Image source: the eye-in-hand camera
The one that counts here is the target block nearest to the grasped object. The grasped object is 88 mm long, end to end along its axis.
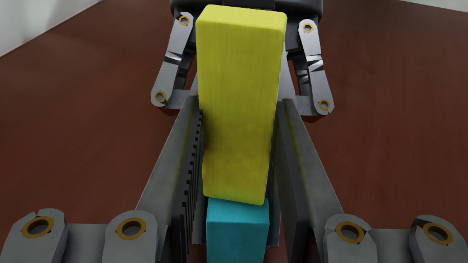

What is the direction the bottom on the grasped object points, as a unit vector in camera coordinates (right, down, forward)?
[-0.05, 0.79, 0.61]
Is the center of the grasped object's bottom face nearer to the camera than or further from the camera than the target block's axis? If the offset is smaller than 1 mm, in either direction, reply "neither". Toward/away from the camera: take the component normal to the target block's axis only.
further
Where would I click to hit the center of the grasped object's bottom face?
x=235, y=190
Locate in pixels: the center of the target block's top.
x=238, y=208
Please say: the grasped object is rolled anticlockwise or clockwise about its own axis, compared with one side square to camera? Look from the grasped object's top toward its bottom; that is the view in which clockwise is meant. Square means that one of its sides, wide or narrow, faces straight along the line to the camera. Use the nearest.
clockwise
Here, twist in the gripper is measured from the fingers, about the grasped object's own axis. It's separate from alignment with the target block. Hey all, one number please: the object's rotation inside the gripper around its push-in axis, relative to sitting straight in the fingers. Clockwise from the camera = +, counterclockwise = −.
10°
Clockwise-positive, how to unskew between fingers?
-10°
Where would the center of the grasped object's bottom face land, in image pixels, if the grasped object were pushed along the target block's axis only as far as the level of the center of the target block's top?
x=235, y=191
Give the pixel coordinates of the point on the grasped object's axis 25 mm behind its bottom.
x=237, y=153
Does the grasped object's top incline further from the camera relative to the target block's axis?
yes
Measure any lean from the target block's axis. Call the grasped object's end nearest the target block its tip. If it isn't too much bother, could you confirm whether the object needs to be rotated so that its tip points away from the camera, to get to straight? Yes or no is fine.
Yes
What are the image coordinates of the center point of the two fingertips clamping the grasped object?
x=239, y=122
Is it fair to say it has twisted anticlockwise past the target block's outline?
No
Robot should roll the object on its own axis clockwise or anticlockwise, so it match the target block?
anticlockwise
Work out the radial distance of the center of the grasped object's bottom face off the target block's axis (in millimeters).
10
